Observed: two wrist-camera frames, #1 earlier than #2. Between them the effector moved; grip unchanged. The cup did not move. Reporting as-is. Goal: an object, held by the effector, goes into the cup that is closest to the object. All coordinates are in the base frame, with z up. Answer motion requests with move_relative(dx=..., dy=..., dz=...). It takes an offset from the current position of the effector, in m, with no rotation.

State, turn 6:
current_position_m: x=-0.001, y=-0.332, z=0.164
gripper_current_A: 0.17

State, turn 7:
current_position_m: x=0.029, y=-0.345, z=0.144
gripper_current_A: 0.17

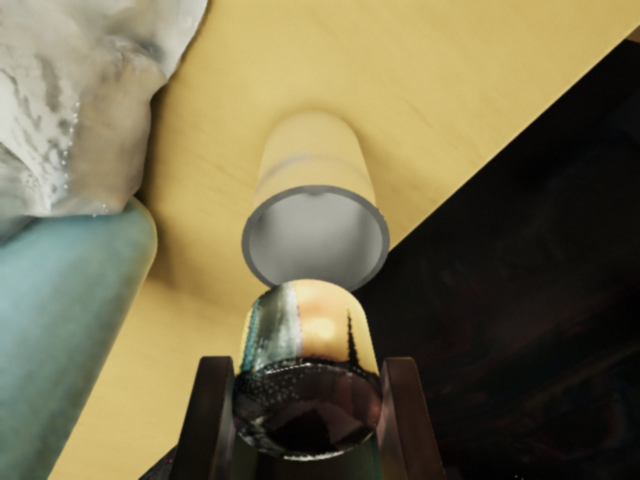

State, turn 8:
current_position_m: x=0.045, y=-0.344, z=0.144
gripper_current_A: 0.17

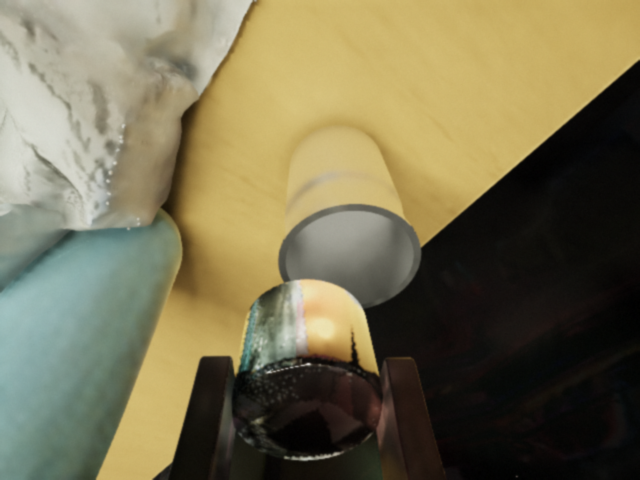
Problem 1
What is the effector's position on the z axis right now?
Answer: 0.144
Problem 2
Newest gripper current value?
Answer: 0.17 A
